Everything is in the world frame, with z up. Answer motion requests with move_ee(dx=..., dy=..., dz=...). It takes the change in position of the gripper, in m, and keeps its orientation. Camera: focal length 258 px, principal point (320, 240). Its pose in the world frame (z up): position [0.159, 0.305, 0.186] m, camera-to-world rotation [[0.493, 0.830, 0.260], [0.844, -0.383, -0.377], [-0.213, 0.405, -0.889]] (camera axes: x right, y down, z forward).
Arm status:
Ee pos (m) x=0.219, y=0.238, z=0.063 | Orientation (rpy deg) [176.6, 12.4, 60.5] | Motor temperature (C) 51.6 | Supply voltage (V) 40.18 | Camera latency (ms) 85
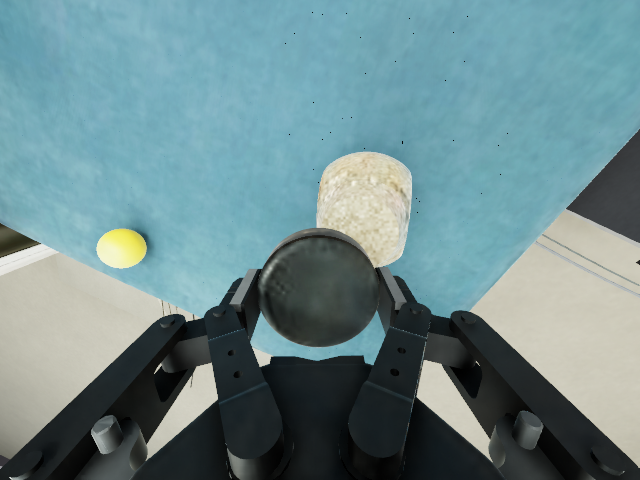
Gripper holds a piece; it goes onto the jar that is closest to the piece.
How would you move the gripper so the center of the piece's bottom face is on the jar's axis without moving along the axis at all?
move_ee(dx=-0.003, dy=0.024, dz=0.000)

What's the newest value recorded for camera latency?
85 ms

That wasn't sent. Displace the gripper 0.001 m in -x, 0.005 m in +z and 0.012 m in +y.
move_ee(dx=-0.001, dy=0.012, dz=0.005)
